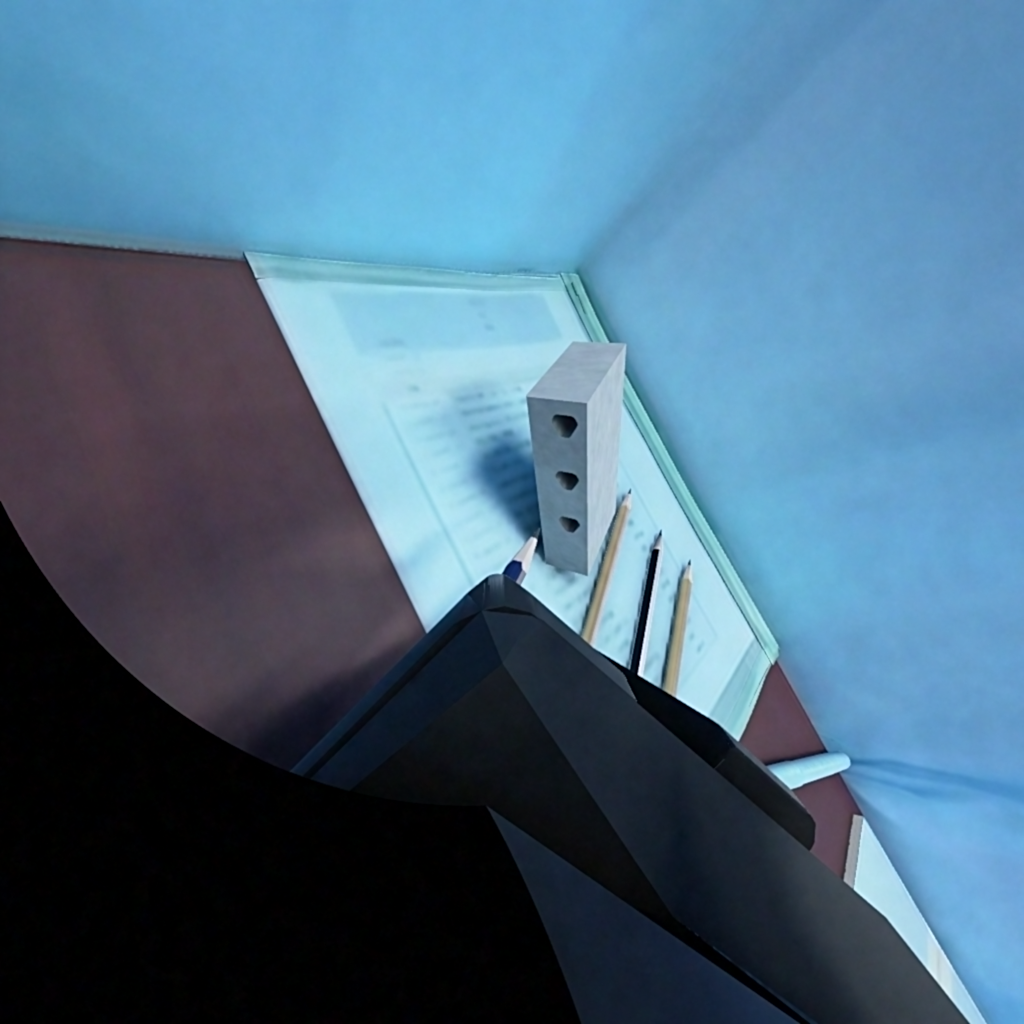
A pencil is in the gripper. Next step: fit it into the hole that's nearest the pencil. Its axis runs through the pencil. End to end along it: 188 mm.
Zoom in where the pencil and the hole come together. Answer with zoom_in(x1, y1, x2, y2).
zoom_in(470, 440, 640, 610)
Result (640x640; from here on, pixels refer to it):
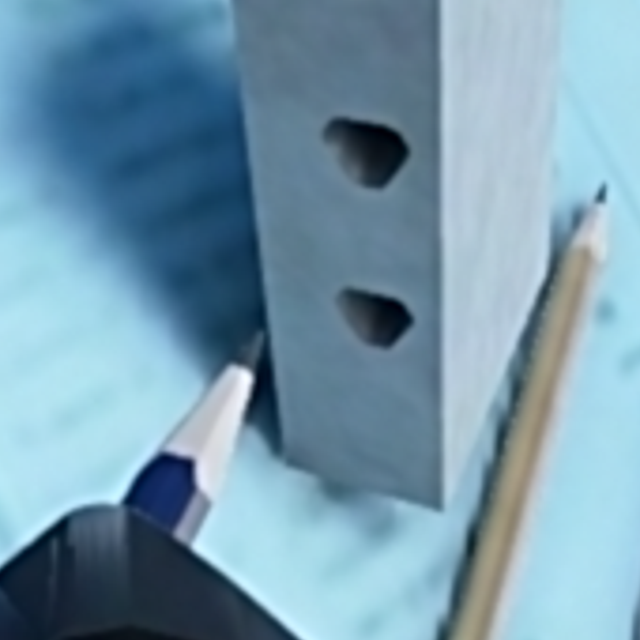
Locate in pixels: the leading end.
(262, 331)
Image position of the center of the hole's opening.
(366, 151)
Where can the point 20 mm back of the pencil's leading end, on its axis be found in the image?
(176, 491)
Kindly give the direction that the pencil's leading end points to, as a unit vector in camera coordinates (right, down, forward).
[0.40, -0.64, 0.66]
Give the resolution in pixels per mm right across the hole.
9.6
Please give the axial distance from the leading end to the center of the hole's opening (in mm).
29 mm
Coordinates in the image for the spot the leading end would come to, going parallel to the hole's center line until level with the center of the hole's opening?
(371, 142)
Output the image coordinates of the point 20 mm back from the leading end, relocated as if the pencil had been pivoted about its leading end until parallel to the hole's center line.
(168, 495)
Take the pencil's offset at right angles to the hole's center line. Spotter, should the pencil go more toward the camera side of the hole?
No
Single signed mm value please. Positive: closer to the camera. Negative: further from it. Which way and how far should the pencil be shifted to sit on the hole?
-2
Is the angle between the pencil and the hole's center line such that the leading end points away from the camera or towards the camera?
away
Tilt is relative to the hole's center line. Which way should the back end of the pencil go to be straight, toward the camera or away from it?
Away from the camera, by 4°.
